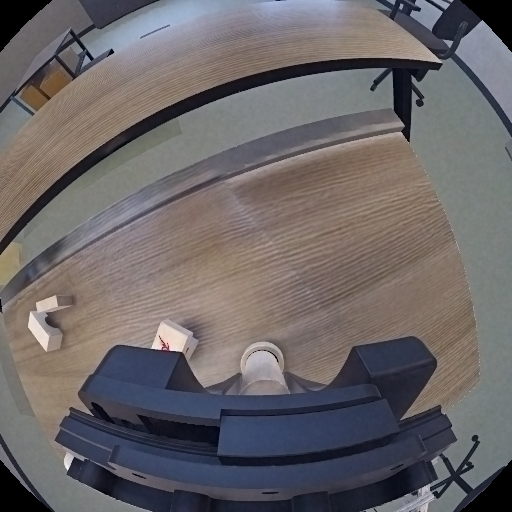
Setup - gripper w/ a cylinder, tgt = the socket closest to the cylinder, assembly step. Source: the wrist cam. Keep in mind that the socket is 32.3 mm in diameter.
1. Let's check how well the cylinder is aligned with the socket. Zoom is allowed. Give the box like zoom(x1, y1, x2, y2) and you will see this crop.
zoom(210, 330, 310, 430)
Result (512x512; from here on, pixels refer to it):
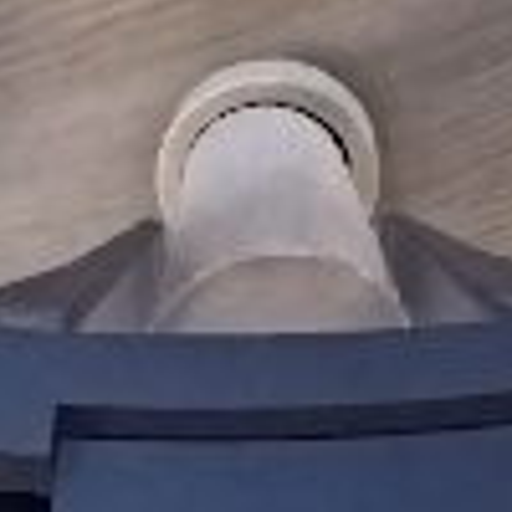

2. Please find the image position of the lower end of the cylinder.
x=264, y=183

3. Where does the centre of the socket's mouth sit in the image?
x=267, y=182

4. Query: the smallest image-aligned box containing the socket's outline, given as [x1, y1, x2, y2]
[178, 101, 356, 260]

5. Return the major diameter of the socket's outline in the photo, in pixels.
178 px

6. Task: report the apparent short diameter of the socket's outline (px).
159 px

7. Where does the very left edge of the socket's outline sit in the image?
x=177, y=173

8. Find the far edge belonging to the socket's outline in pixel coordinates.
x=259, y=260

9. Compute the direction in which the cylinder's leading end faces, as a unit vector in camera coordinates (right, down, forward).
[0.01, 0.24, 0.97]

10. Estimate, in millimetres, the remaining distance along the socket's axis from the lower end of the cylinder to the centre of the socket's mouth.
Unclear at this size: roughly 0 to 8 mm. A closer look would settle it.

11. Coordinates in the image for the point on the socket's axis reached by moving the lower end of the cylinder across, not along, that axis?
x=266, y=191

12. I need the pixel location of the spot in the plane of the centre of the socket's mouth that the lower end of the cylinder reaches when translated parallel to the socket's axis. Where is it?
x=265, y=174

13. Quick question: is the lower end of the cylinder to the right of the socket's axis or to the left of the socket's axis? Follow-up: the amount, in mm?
Left, 0.4 mm

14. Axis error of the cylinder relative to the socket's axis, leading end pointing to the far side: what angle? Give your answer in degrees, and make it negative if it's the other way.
7

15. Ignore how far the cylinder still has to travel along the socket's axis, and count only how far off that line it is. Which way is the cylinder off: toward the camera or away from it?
Toward the camera, 1.6 mm.
